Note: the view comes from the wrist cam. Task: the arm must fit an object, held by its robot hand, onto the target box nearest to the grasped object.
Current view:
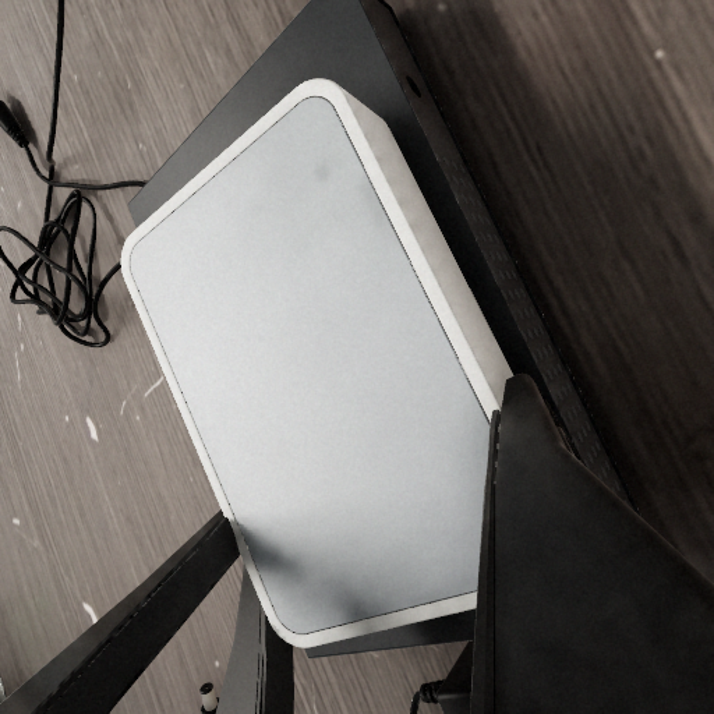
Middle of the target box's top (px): (322, 357)
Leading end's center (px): (351, 370)
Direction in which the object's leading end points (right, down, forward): [0.44, -0.10, 0.89]
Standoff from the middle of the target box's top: 7 mm
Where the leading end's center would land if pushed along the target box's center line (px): (366, 366)
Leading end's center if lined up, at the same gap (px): (306, 360)
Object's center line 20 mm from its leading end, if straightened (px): (298, 385)
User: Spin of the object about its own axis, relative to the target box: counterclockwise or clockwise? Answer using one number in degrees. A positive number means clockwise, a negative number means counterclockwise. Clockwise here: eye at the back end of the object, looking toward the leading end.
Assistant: -1
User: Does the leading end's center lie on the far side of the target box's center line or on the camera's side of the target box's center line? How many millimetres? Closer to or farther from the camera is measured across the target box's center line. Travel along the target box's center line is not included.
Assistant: Camera's side, 13 mm
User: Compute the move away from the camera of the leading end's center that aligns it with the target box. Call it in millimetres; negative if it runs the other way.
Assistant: 13
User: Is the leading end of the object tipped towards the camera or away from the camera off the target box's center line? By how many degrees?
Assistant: Away, 7°
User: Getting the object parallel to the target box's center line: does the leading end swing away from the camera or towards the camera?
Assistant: Towards
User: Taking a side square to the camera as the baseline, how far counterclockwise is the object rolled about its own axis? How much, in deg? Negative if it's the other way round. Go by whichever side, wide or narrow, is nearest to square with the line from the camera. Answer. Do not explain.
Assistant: 11
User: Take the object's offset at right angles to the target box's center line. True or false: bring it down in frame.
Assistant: False
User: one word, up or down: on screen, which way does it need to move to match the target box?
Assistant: up
